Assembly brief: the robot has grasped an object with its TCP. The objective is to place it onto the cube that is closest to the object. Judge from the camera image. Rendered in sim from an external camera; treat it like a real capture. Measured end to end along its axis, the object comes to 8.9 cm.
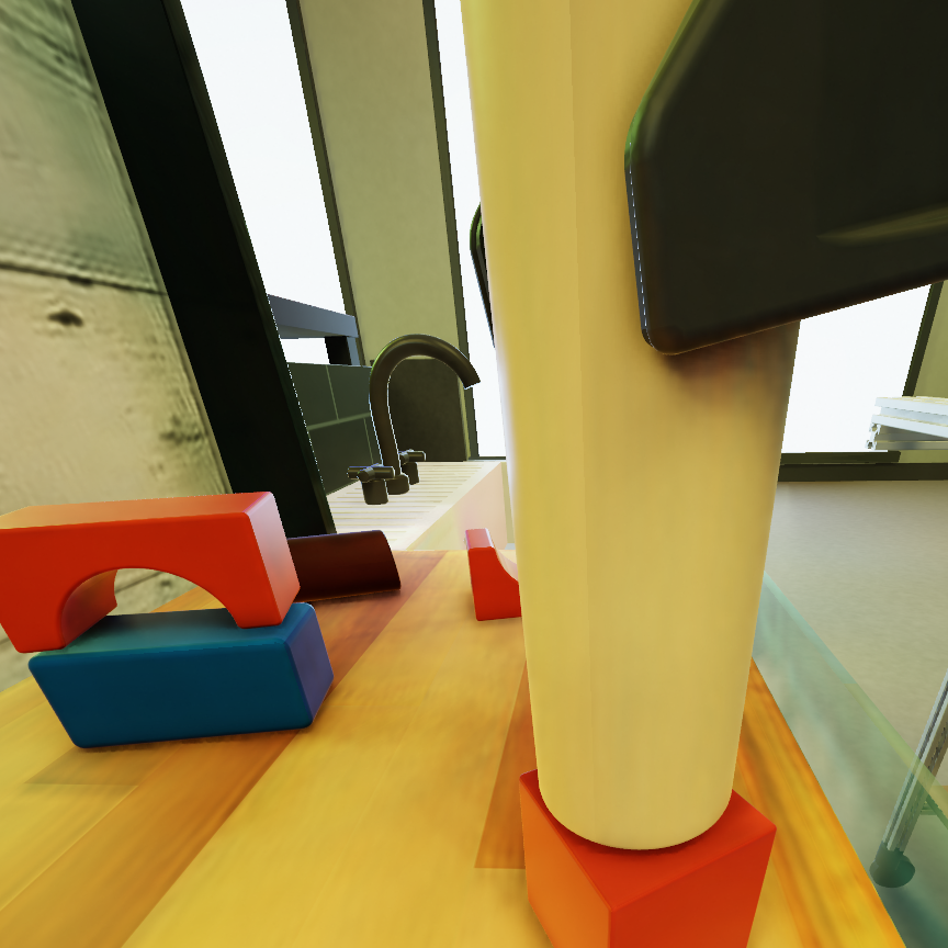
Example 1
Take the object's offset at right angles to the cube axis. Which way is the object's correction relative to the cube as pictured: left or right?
Right
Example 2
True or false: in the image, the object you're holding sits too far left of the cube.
True
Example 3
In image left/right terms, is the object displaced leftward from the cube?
Yes
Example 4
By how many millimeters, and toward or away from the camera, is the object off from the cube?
2 mm away from the camera.
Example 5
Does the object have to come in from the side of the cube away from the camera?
Yes
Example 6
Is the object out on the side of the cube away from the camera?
Yes
